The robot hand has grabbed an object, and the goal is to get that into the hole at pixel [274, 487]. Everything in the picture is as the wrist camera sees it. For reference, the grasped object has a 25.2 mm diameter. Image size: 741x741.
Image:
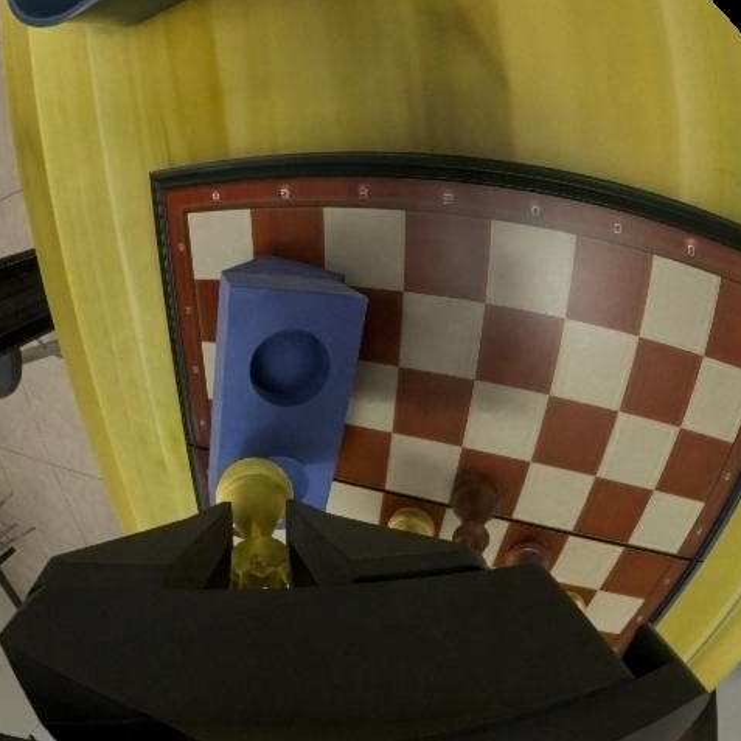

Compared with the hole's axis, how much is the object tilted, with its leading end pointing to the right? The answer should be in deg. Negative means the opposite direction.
6
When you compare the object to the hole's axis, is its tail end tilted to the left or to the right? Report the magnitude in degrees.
left, 6 degrees
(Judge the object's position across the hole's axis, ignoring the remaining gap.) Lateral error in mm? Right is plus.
-7.0 mm
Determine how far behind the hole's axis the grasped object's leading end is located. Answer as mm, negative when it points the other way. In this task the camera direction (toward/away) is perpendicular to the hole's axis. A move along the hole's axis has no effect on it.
-16.6
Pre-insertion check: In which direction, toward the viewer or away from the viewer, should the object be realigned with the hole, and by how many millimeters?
Away from the viewer, 16.6 mm
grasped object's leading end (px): x=253, y=484
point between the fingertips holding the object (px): x=259, y=519
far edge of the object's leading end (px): x=261, y=509
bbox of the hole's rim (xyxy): [238, 456, 309, 515]
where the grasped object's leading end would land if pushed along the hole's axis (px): x=246, y=458
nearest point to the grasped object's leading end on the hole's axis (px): x=283, y=514
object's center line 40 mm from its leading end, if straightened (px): x=275, y=569
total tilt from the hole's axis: 6 degrees
